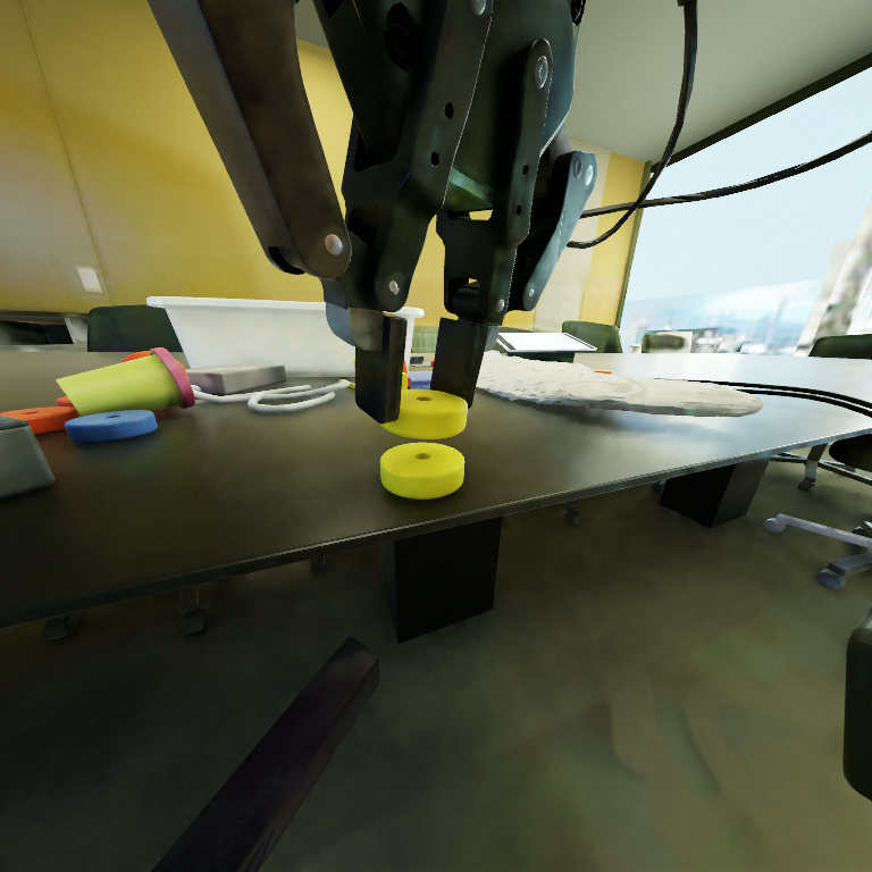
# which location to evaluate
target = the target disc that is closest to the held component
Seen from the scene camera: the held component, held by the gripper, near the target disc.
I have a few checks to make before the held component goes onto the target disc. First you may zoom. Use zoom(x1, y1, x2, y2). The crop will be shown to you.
zoom(350, 380, 500, 530)
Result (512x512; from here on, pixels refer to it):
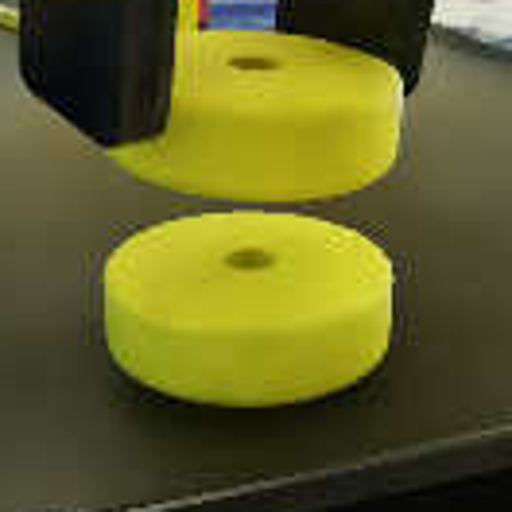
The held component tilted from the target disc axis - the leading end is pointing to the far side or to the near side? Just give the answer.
far side
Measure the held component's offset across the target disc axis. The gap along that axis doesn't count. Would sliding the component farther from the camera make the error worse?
Yes
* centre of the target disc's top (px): [249, 258]
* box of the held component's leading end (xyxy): [102, 103, 394, 205]
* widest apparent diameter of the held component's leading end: 292 px
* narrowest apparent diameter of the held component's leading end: 101 px
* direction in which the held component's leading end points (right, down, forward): [-0.07, 0.92, 0.38]
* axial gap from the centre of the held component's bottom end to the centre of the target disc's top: 13.7 mm
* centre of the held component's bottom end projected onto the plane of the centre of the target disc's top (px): [249, 249]
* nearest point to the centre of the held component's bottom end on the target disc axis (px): [249, 154]
